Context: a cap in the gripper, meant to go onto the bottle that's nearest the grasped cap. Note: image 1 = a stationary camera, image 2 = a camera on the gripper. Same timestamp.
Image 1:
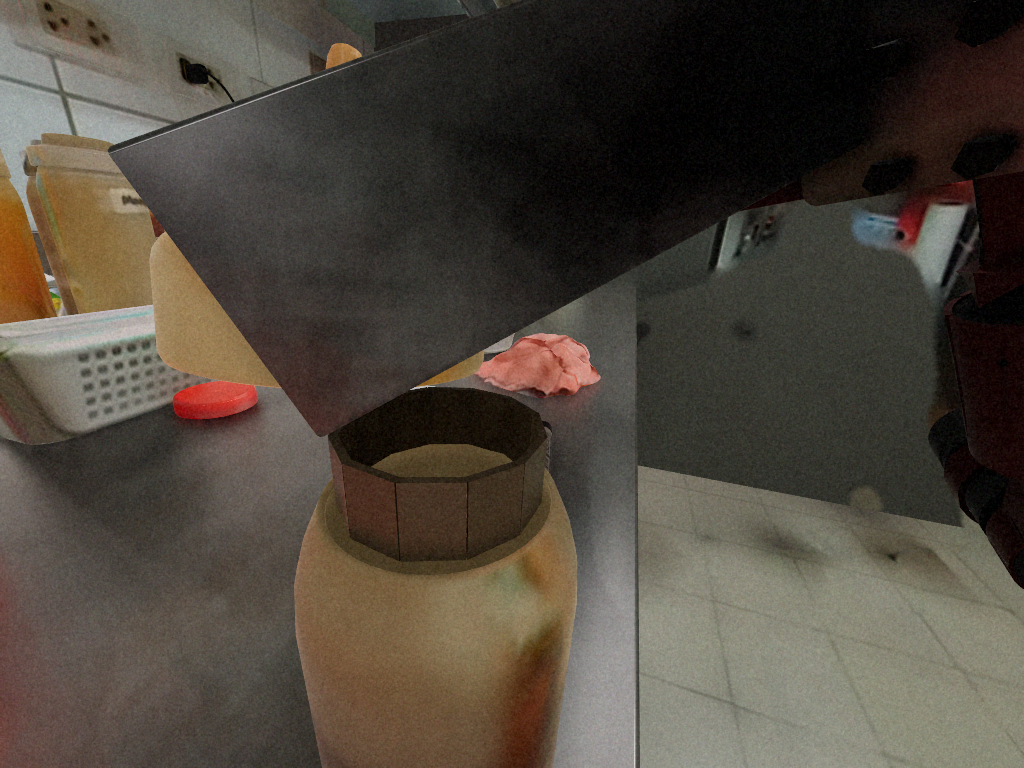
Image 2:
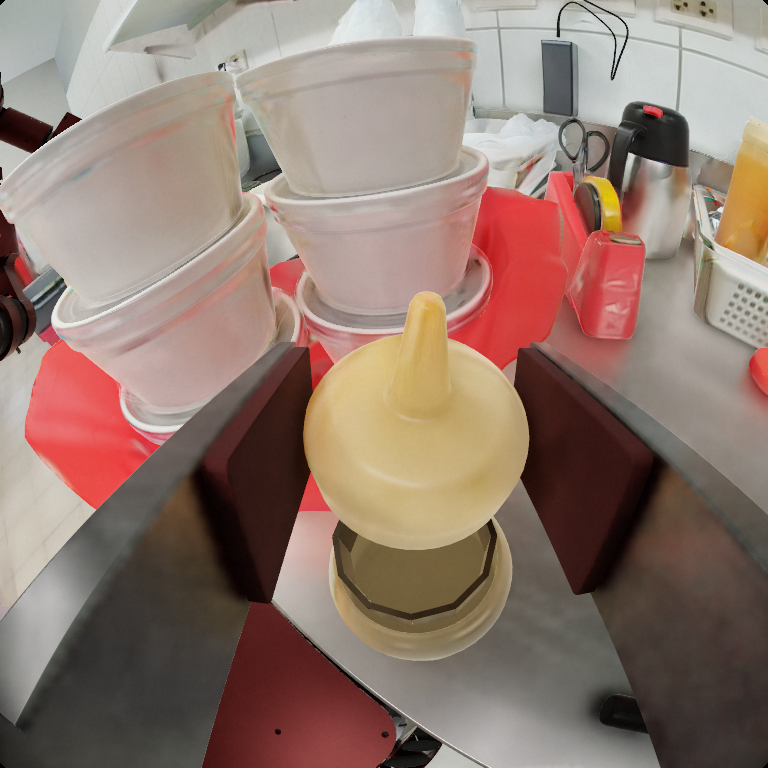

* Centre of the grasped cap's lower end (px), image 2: (414, 452)
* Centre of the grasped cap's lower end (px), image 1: (344, 358)
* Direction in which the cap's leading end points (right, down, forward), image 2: [0.02, 0.60, 0.80]
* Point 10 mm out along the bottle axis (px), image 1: (442, 368)
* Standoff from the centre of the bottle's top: 12.3 mm
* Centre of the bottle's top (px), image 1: (442, 423)
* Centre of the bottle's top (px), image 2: (413, 538)
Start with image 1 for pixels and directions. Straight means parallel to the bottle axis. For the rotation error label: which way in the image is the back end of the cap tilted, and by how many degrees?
Right, 5°
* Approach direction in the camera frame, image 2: [0.14, 0.67, 0.73]
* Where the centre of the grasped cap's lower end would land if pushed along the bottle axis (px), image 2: (418, 479)
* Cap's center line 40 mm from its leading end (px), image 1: (346, 58)
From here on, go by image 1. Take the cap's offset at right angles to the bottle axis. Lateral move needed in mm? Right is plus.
14.9 mm
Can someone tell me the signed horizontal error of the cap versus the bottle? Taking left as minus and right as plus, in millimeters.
-14.9 mm
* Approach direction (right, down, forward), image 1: [-0.05, 0.94, 0.35]
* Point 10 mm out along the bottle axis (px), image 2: (409, 521)
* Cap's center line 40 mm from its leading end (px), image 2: (427, 304)
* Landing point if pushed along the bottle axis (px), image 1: (351, 430)
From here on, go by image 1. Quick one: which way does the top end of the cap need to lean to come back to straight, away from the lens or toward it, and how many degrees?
Toward the lens, 7°
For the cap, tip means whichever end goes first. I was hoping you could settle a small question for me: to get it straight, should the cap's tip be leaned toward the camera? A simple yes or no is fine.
No
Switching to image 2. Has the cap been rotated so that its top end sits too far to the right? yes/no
yes
